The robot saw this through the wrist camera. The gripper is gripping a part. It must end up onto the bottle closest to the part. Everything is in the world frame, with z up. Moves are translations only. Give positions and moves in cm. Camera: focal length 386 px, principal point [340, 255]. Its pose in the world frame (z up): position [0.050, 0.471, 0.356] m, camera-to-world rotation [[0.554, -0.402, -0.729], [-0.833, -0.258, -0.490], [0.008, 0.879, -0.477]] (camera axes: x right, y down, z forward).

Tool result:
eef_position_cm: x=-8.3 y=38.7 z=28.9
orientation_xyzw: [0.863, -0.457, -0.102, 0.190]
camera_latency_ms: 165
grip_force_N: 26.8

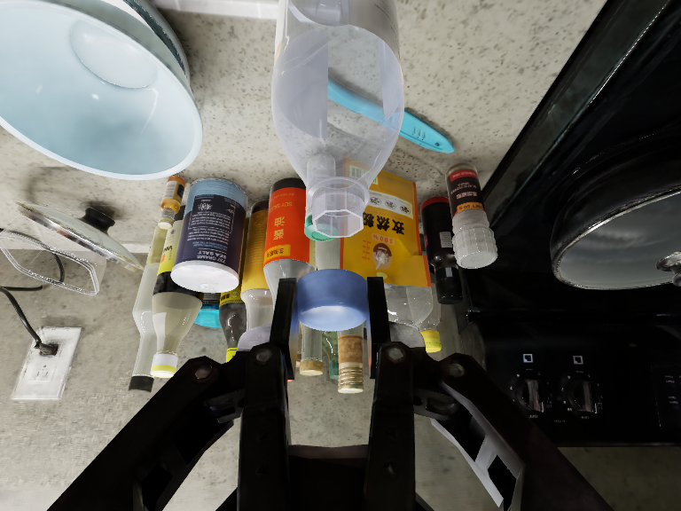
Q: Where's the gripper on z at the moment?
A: 28.9 cm

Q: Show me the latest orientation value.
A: [0.863, -0.457, -0.102, 0.190]

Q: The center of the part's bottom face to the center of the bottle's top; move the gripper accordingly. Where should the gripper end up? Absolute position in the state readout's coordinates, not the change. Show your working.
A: Now at x=-8.3 y=38.7 z=28.9
Move by x=-0.1 y=-0.4 z=-3.6
x: -8.3 - 0.1 = -8.4
y: 38.7 - 0.4 = 38.3
z: 28.9 - 3.6 = 25.3
Answer: x=-8.4 y=38.3 z=25.3

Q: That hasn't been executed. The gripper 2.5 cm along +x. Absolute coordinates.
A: x=-5.8 y=38.7 z=28.9
